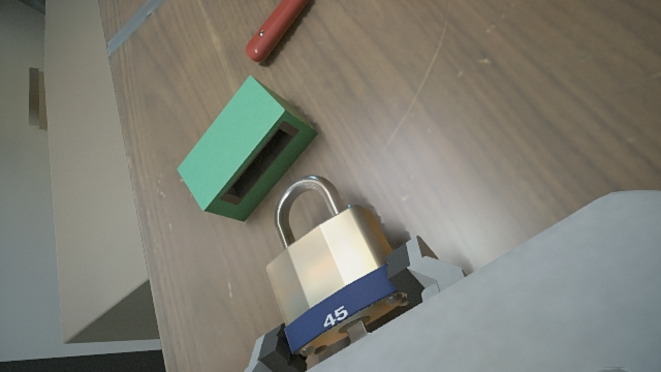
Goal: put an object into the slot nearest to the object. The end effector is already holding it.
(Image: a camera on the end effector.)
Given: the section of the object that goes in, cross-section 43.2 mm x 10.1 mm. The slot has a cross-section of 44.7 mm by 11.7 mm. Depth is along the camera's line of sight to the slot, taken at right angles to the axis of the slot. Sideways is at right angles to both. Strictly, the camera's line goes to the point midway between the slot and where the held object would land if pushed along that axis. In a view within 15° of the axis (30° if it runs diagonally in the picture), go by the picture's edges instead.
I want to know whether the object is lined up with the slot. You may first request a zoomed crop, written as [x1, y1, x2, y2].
[130, 0, 490, 360]
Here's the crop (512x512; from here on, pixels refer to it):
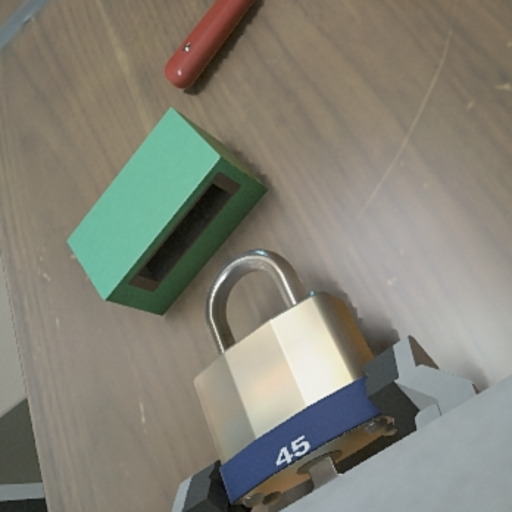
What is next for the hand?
Swing the object's rear end 14° right and 3° closer to the camera, pivoting on its leading end. Move the object 7.3 mm left and 8.6 mm farther from the camera. Then guide it straight in.
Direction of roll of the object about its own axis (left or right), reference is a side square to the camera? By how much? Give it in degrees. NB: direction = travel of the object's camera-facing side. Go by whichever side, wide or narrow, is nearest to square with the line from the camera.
26° left
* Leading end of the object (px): (232, 260)
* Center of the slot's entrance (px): (184, 234)
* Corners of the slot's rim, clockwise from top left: (212, 182), (231, 194), (158, 282), (137, 275)
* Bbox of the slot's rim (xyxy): [137, 182, 231, 282]
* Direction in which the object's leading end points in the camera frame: [-0.38, -0.78, 0.50]
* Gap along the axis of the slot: 29.8 mm
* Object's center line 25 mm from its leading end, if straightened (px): (274, 309)
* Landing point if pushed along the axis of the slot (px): (189, 209)
